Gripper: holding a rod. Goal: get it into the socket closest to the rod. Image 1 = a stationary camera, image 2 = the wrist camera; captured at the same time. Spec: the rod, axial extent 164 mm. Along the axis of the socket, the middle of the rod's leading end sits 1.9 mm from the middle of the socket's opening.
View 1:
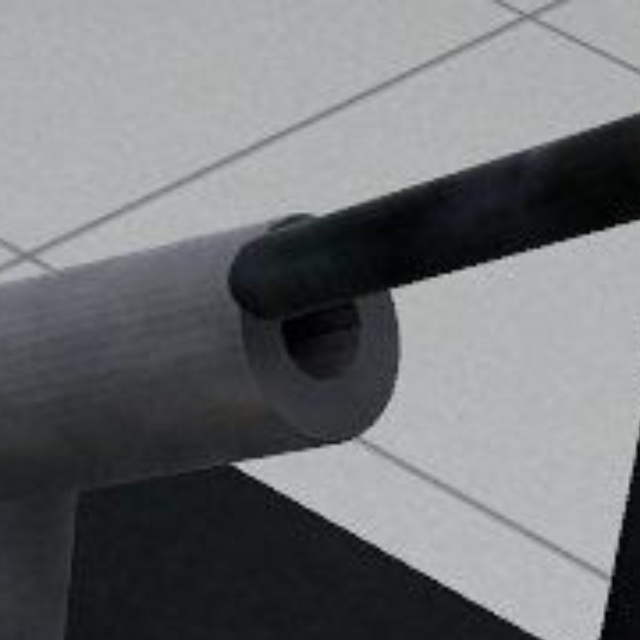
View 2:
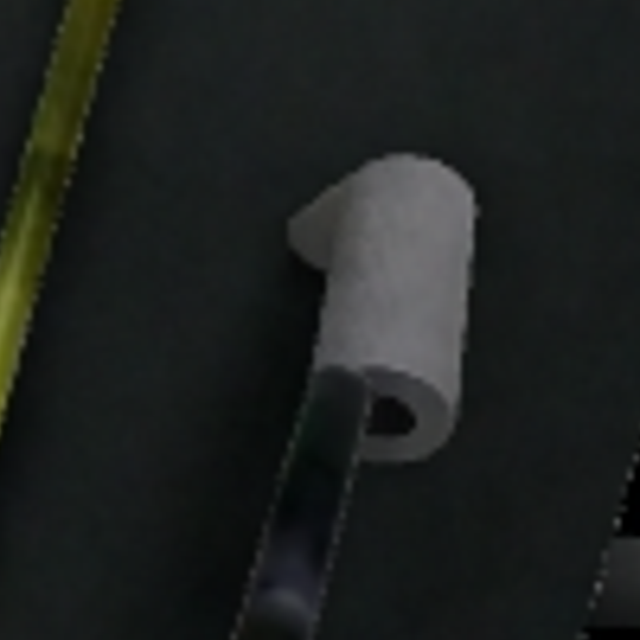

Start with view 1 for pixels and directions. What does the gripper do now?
Swing the rod's rear end 3° down in the image and 6° away from the camera, pivoting on its leading end. Move the rod 4 mm down in the image and 8 mm away from the camera. Then push it straight in.
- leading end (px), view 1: (257, 282)
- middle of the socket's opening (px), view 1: (321, 328)
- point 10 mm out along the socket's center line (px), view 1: (414, 309)
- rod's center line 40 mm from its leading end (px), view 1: (612, 175)
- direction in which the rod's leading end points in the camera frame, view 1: [-0.71, 0.08, 0.70]
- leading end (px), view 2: (343, 381)
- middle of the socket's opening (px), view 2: (380, 416)
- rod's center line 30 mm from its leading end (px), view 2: (289, 579)
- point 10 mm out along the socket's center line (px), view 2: (370, 482)
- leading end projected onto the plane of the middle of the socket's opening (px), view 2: (345, 368)
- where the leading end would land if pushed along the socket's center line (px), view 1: (239, 286)
